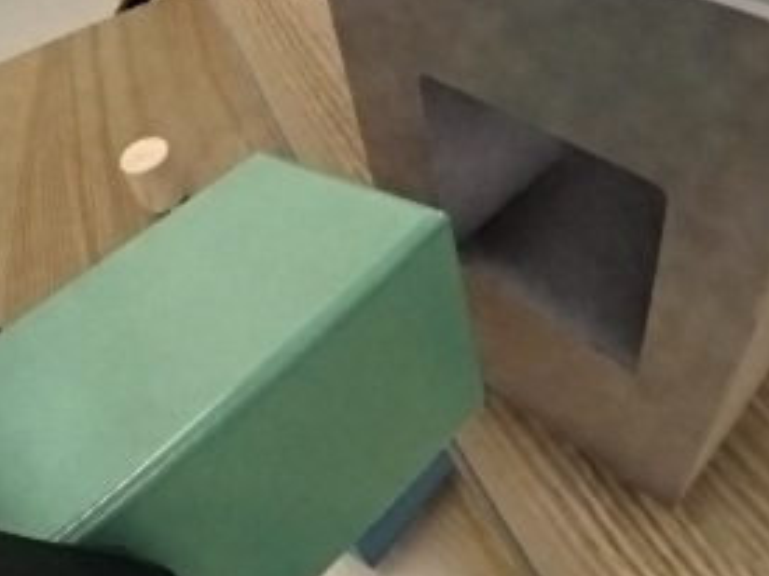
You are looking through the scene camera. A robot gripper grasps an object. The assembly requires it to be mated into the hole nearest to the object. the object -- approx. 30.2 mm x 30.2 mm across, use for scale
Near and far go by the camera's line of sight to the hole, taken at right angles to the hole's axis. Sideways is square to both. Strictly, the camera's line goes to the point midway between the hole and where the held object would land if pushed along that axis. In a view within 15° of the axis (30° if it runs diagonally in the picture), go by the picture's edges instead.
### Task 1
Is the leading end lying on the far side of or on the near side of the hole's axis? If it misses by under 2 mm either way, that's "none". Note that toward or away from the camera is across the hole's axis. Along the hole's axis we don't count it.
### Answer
far side
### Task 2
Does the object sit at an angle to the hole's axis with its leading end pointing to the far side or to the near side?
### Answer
far side
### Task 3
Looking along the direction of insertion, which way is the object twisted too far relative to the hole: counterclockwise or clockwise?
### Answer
counterclockwise
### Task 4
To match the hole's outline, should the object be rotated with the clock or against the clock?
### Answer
with
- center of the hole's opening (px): (533, 231)
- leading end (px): (374, 272)
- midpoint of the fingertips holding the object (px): (68, 544)
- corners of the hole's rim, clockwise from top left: (415, 69), (669, 190), (635, 375), (448, 254)
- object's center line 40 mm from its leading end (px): (114, 494)
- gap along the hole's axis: 1.4 cm
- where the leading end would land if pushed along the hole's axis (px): (455, 206)
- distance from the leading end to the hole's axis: 1.4 cm
